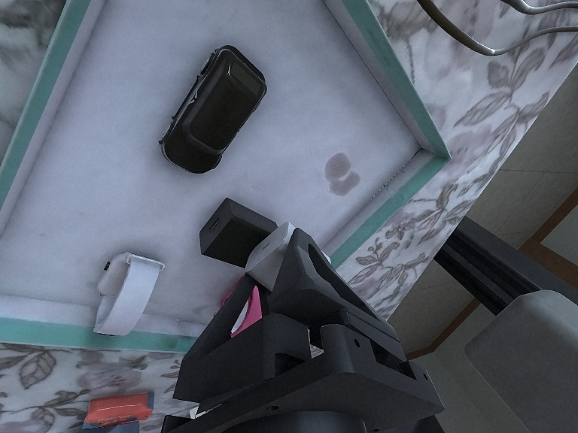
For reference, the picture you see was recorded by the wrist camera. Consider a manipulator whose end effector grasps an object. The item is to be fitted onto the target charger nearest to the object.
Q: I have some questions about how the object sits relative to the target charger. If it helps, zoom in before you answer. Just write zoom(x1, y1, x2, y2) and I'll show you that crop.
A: zoom(150, 110, 410, 370)
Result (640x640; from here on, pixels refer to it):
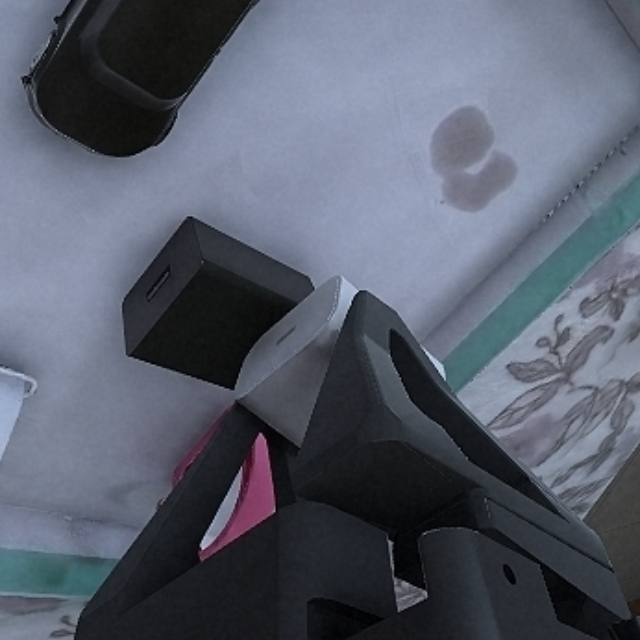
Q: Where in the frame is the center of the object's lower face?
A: (344, 349)
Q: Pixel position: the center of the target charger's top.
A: (234, 340)
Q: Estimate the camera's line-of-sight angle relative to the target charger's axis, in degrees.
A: 44.2°
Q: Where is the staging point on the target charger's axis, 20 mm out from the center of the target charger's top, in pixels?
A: (247, 386)
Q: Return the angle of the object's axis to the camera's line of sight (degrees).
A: 37.5°
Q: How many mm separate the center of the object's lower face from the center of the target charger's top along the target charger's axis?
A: 17.0 mm
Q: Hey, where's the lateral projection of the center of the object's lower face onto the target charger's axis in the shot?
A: (245, 379)
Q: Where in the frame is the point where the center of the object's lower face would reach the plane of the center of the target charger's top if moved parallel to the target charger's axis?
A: (327, 314)
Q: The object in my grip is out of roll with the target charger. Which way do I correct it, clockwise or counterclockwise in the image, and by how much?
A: Counterclockwise, by 2.0°.
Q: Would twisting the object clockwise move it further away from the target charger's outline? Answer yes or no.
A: Yes
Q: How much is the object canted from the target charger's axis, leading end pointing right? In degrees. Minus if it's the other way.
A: 20.9
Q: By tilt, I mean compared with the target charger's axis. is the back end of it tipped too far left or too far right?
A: left
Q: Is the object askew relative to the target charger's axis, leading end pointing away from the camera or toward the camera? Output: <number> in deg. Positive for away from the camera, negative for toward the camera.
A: 13.9
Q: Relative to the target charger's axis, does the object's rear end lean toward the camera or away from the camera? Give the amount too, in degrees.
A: Toward, 13.9°
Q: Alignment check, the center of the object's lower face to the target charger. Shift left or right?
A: Left
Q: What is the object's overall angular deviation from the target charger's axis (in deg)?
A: 24.9°
